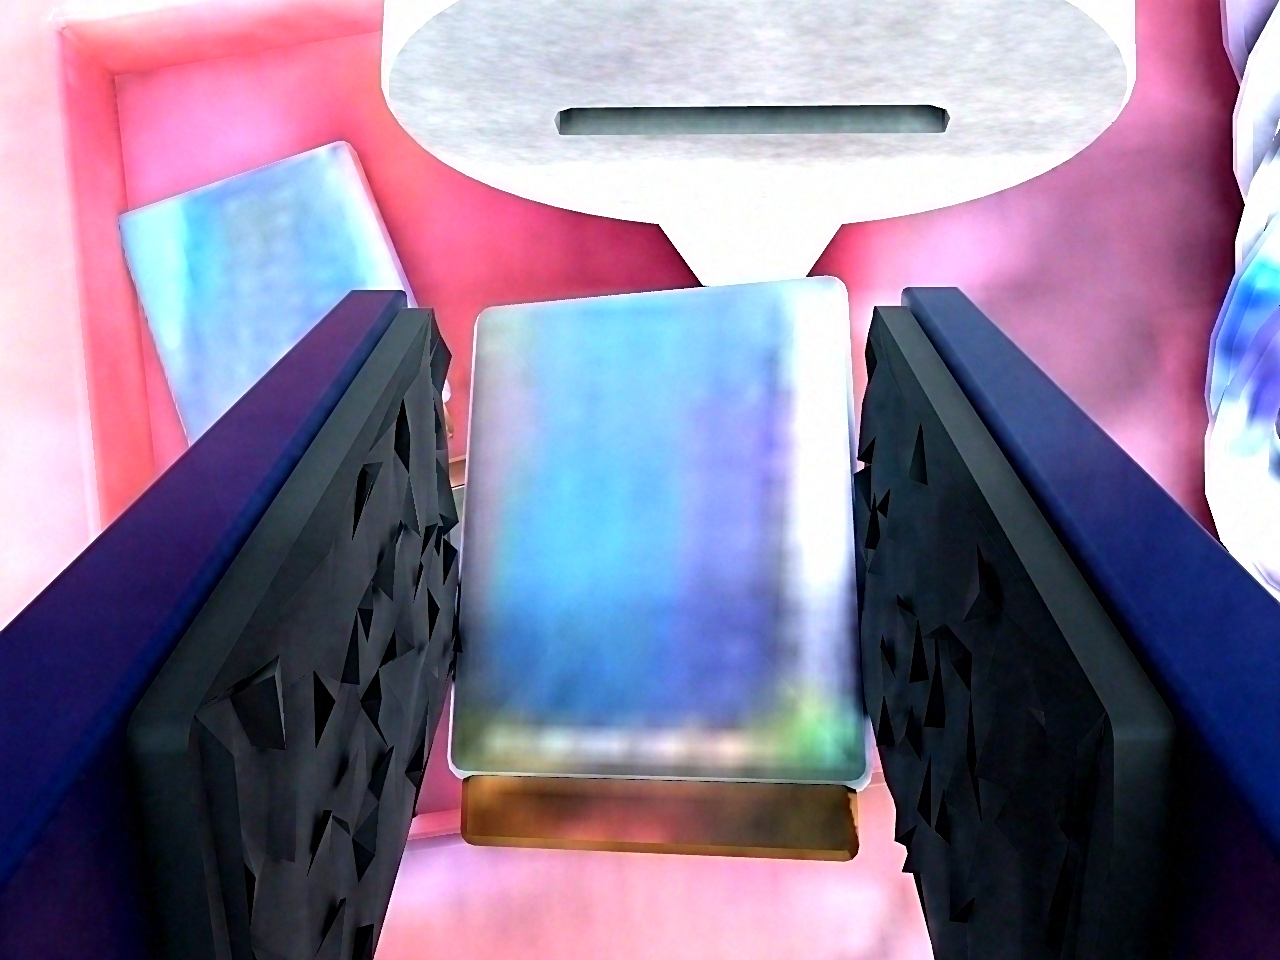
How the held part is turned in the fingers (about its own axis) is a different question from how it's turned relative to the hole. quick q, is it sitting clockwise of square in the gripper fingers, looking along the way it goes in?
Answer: no

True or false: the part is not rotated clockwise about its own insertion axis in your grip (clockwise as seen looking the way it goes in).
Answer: True

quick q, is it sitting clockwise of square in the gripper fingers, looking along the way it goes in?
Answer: no

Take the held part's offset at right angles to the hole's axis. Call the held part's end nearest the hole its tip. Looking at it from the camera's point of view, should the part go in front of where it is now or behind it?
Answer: behind

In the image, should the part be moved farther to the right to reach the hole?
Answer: Yes

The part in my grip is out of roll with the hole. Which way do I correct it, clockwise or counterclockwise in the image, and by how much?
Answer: Clockwise, by 3°.

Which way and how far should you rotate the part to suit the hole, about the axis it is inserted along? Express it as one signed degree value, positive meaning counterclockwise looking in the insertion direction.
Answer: -3°

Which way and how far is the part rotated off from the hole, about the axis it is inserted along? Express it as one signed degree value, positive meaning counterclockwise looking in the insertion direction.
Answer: +3°

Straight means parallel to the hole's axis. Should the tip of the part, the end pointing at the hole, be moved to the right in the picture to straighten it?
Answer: Yes

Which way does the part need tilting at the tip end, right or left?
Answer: Right

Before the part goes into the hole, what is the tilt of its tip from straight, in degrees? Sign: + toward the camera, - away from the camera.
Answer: -11°

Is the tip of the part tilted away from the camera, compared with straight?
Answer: Yes

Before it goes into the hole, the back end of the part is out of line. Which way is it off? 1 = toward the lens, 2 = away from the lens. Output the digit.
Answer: 1
